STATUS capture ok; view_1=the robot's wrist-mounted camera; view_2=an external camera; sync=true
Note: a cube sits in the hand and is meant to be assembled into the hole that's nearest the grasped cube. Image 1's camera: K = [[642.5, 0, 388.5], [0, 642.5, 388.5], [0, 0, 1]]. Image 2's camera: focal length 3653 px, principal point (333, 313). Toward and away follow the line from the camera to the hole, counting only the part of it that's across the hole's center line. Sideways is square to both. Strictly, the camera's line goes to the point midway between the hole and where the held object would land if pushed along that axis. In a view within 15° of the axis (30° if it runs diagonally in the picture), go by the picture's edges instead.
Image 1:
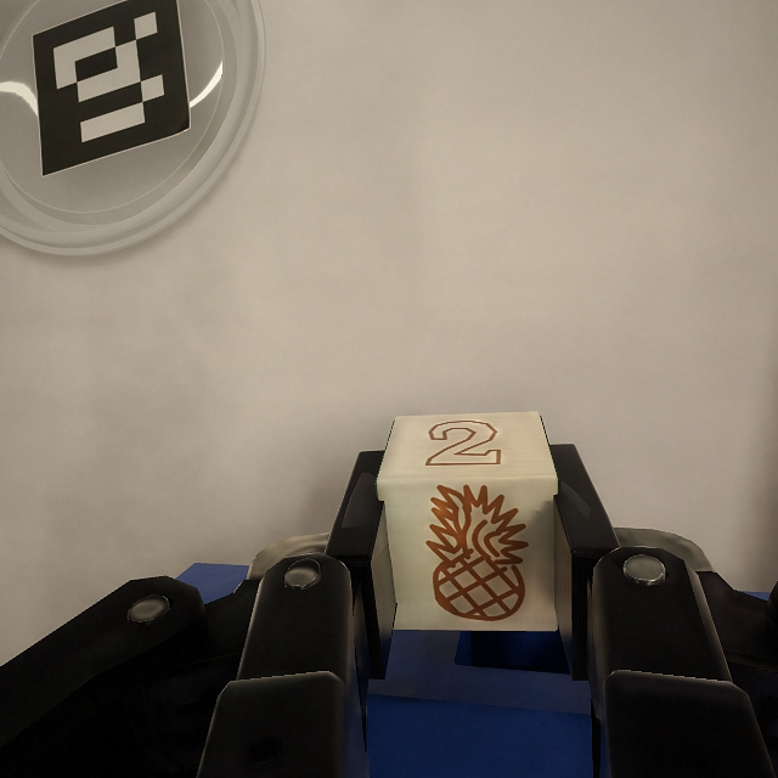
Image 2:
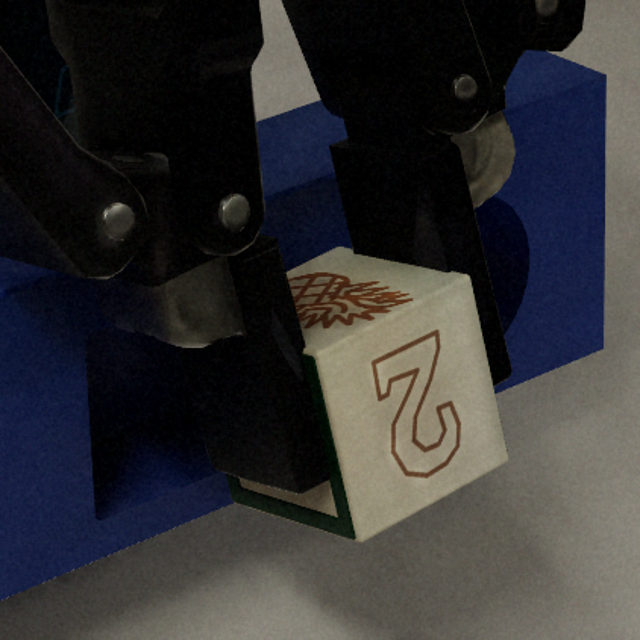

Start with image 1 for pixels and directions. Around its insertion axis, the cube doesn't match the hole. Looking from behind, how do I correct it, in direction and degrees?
Clockwise by 5°
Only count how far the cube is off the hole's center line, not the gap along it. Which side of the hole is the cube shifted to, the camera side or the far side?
The camera side, 3 mm.
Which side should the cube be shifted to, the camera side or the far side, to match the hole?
The far side, 3 mm.
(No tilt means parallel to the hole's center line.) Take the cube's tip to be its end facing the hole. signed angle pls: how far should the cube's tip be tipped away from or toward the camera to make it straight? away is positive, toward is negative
-10°
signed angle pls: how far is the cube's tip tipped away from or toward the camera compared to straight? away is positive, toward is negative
+10°
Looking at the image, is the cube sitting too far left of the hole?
Yes
